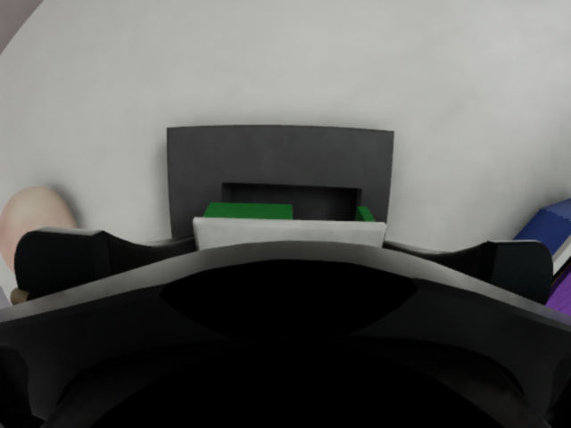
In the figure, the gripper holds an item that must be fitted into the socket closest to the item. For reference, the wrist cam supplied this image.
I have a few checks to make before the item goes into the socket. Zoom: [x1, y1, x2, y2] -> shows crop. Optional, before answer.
[200, 100, 500, 400]
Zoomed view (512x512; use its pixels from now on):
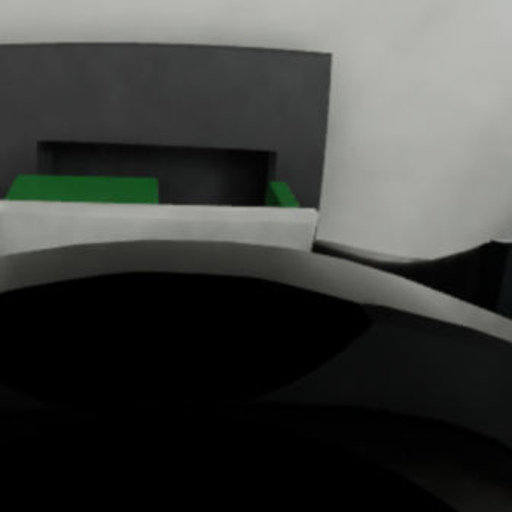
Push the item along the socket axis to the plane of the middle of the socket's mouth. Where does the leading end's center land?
(153, 252)
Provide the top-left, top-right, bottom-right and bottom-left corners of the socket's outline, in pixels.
(36, 140), (277, 151), (258, 326), (43, 310)
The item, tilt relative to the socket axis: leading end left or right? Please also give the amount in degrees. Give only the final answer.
Left, 9°
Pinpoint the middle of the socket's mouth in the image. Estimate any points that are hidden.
(151, 238)
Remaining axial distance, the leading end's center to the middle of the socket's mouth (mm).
11 mm
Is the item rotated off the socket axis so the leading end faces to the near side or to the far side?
Near side
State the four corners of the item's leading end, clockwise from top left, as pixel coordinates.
(17, 174), (285, 181), (256, 341), (35, 337)
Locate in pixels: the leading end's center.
(149, 268)
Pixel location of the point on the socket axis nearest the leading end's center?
(146, 253)
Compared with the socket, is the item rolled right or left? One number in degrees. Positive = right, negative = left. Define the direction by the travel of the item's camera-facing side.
1
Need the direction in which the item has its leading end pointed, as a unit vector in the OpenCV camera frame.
[0.00, -0.43, 0.90]
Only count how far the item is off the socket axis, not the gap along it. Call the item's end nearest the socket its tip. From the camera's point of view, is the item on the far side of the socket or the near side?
The far side
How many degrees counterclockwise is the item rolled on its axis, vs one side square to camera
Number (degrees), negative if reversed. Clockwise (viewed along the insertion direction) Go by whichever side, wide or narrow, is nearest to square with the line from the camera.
-2
